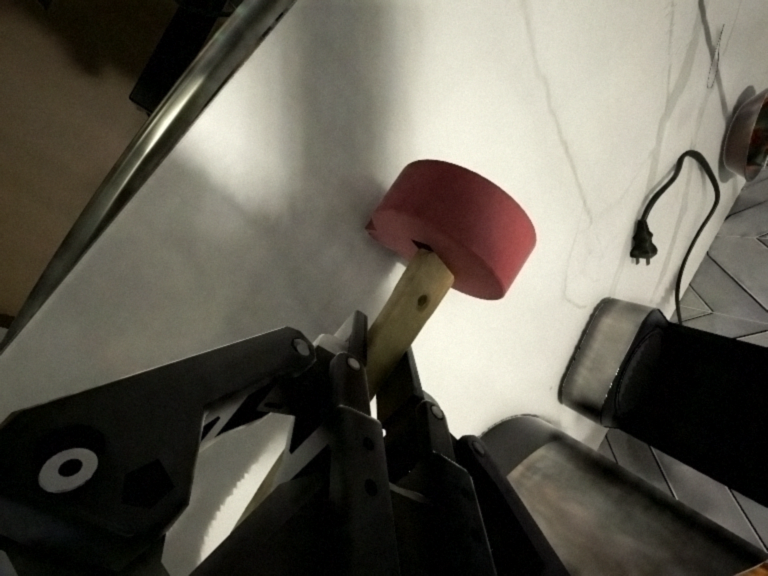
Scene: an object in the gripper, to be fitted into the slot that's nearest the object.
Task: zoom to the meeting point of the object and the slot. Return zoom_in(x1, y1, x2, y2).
zoom_in(330, 240, 500, 410)
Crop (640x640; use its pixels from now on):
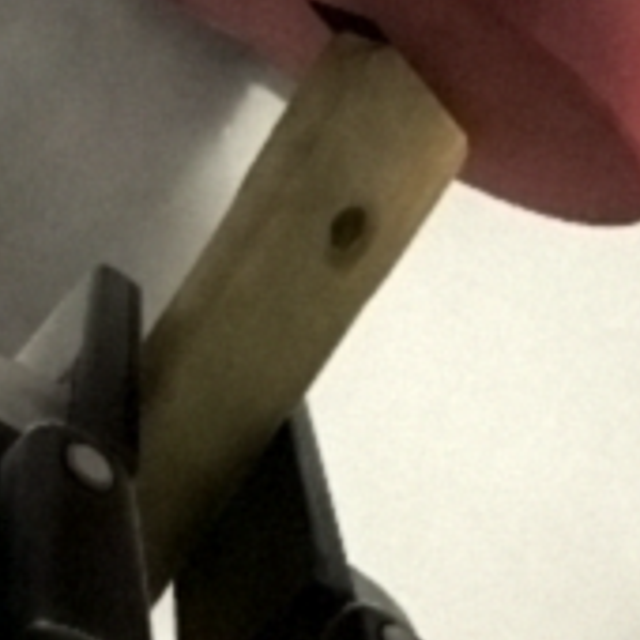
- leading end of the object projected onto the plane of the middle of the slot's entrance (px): (412, 82)
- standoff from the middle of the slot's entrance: 0.3 mm
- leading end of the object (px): (411, 84)
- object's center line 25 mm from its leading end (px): (301, 259)
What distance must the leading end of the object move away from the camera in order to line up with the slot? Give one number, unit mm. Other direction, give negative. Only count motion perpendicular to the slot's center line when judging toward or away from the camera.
1.8
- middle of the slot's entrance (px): (388, 72)
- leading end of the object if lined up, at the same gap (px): (387, 74)
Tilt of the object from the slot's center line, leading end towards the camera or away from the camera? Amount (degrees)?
1° away
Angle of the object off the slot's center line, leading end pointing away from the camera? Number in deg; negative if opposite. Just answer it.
1
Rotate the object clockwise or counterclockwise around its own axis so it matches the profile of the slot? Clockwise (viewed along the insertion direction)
clockwise
